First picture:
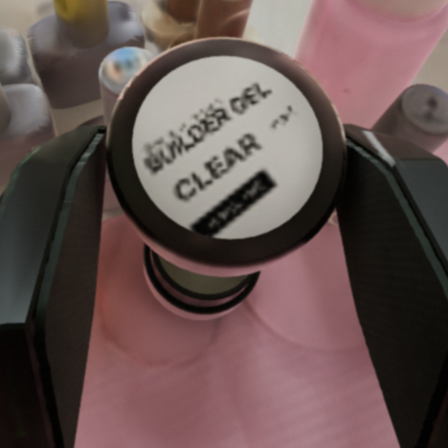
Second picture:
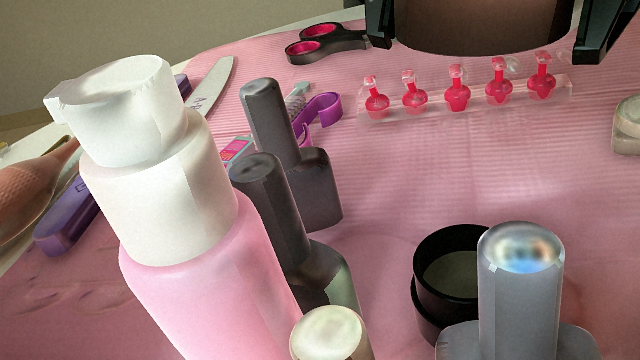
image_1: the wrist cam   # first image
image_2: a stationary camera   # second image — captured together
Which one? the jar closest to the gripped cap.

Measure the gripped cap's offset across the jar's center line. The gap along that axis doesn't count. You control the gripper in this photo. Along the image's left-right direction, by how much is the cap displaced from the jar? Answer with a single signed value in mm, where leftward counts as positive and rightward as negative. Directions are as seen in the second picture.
-7 mm

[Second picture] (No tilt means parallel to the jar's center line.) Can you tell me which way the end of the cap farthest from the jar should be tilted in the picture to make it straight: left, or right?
Left

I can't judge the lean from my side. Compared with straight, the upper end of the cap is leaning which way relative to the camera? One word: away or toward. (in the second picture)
away

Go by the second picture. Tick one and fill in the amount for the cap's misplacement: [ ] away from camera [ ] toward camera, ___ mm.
Away from camera, 2 mm

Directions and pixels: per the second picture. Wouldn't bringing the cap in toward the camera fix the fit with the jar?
Yes
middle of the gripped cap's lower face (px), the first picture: (220, 168)
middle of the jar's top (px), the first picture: (207, 241)
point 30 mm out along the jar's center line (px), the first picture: (220, 211)
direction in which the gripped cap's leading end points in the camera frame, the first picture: [-0.03, 0.35, 0.94]
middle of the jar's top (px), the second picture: (466, 259)
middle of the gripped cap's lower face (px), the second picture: (478, 29)
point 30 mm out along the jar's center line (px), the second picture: (459, 183)
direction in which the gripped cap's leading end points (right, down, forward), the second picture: [0.12, 0.84, 0.53]
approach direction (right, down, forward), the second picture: [0.23, 0.79, 0.58]
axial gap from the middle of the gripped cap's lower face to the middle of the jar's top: 71 mm
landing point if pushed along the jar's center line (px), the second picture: (488, 253)
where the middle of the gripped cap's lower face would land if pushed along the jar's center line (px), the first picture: (188, 256)

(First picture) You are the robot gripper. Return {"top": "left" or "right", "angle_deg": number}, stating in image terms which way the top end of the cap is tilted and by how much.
{"top": "left", "angle_deg": 3}

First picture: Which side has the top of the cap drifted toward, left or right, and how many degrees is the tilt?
Left, 3°

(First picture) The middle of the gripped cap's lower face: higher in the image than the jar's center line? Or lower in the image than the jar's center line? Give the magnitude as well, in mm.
lower, 5 mm
